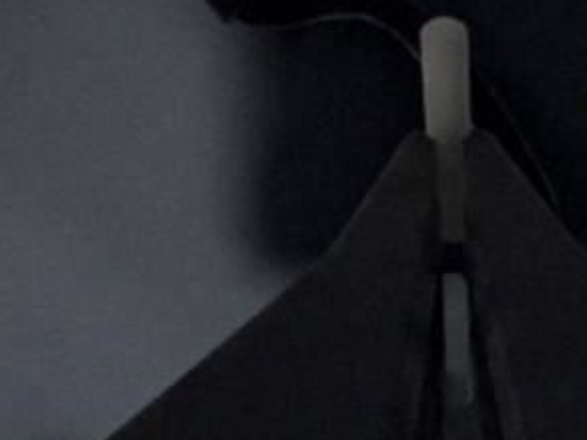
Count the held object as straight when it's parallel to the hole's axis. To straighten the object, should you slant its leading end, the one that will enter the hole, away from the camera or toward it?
toward
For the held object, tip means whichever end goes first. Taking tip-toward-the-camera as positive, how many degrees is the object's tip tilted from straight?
-20 degrees
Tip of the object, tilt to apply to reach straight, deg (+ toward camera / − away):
20°
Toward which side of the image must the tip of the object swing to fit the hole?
Left
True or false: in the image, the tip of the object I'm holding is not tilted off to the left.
True
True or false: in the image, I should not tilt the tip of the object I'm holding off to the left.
False
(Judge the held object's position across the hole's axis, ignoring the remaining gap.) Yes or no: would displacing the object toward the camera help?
Yes
